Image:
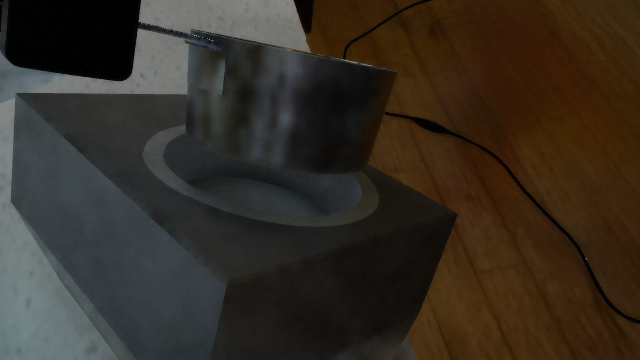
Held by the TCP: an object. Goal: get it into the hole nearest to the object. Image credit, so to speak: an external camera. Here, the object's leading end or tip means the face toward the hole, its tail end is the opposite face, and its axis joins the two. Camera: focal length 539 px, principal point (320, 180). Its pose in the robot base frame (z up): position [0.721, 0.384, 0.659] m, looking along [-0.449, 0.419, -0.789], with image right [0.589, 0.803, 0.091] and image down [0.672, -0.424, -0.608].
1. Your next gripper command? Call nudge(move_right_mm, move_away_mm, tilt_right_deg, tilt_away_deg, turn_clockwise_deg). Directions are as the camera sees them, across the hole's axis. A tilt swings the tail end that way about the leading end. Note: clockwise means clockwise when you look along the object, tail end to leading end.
nudge(-2.2, -2.8, 3, -8, 0)

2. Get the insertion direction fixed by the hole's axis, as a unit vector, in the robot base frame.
[0.29, -0.43, -0.86]

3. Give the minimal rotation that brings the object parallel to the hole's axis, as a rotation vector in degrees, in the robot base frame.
[4, 8, -3]

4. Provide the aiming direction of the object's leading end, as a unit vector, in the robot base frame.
[0.42, -0.47, -0.78]

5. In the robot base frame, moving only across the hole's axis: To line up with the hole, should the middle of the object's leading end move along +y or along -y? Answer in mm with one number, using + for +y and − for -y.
-3.1

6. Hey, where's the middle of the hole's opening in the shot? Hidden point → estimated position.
(265, 167)

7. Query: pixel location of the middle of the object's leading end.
(277, 149)

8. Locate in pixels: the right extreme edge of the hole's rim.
(361, 189)

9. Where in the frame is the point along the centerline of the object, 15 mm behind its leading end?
(287, 96)

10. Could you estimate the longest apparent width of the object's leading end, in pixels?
185

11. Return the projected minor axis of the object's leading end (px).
36

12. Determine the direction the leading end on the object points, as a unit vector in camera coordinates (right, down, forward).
[-0.20, 0.95, 0.23]

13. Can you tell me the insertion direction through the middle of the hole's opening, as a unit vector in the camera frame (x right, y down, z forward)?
[-0.25, 0.90, 0.36]

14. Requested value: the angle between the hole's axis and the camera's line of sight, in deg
69

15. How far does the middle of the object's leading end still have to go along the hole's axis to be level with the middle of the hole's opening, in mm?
5.0 mm

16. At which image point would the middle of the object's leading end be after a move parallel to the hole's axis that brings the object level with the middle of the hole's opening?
(273, 165)
